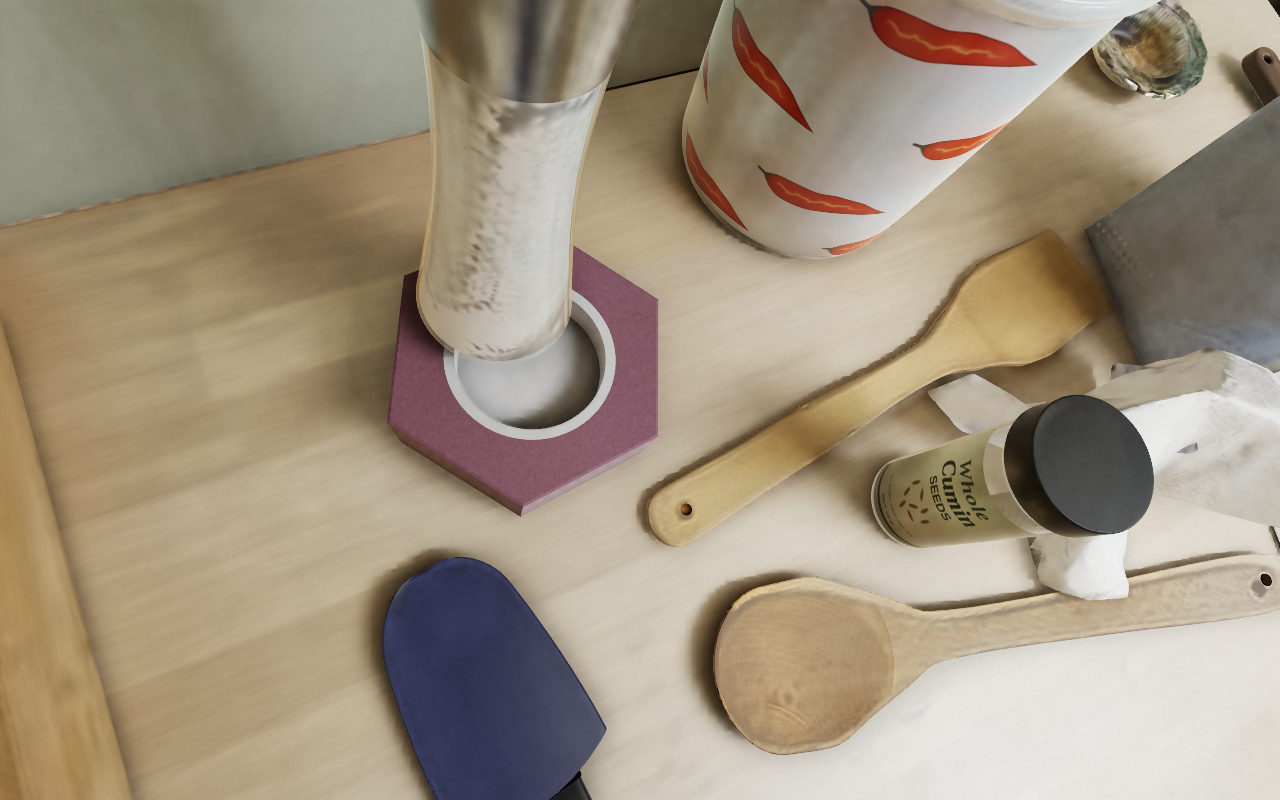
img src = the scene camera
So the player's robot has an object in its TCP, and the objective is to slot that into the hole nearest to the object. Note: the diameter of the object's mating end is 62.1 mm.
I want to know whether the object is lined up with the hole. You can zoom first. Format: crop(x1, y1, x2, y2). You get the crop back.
crop(110, 0, 760, 650)
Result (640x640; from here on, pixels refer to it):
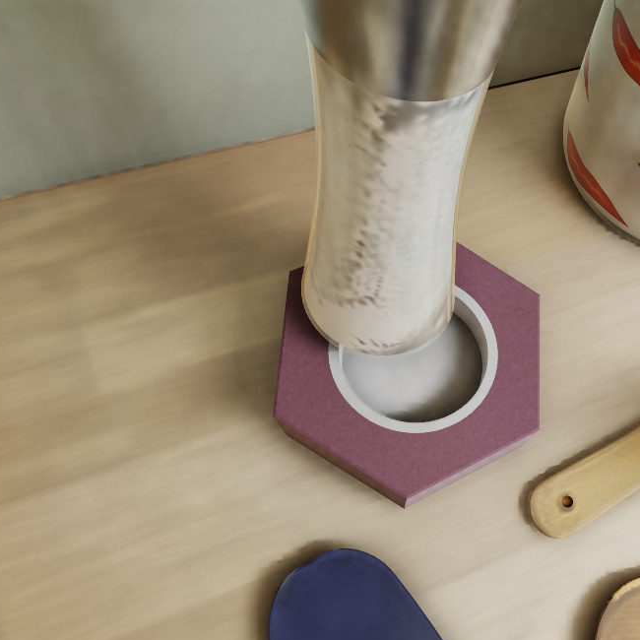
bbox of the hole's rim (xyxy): [339, 283, 488, 422]
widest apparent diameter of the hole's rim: 149 px
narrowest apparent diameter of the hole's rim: 139 px
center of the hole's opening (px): [415, 350]
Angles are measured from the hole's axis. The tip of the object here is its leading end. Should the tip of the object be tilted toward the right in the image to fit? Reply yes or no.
yes
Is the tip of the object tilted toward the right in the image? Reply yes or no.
no
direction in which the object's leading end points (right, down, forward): [-0.24, 0.36, 0.90]
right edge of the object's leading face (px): [454, 299]
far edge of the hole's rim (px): [417, 282]
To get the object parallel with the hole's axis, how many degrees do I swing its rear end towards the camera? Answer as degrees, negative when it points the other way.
5.8
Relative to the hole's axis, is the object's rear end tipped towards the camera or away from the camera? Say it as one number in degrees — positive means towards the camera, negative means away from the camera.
-5.8
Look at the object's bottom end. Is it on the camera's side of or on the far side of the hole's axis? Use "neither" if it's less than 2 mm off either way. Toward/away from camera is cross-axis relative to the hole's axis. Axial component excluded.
far side
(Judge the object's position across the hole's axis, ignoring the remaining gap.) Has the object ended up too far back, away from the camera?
Yes
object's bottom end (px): [380, 292]
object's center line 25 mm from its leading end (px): [383, 259]
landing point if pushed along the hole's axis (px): [380, 302]
